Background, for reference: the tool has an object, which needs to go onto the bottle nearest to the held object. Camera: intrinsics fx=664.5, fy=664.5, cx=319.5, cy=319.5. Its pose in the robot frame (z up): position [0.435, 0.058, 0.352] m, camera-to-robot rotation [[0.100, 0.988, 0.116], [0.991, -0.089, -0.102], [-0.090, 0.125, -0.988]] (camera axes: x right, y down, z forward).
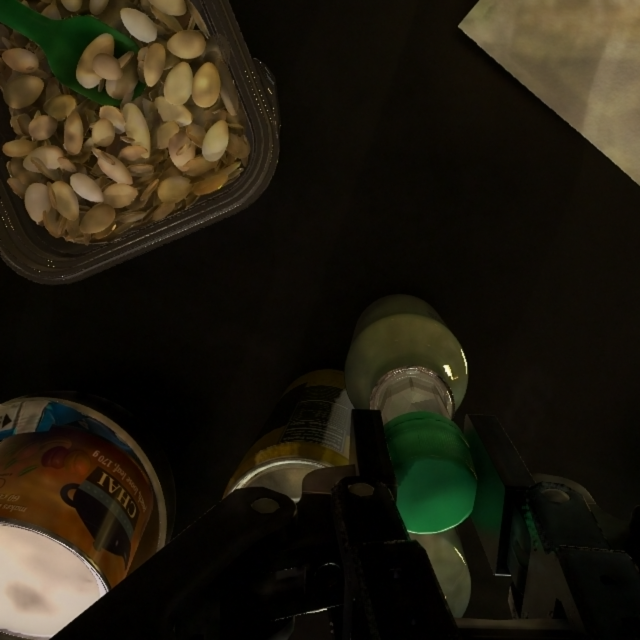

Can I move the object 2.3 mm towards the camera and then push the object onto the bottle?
Not yet. Swing the object's rear end 19° towards the camera, pivoting on its leading end. Then make that move, and guide it straight on.
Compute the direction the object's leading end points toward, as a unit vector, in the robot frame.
[-0.33, -0.05, -0.94]
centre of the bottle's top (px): [414, 422]
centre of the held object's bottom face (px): [418, 450]
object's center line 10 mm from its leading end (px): [423, 474]
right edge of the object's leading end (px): [465, 442]
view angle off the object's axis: 38°
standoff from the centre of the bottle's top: 18.9 mm
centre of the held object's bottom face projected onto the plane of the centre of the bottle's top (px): [414, 429]
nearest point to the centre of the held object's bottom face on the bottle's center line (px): [418, 441]
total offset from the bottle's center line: 2.3 mm
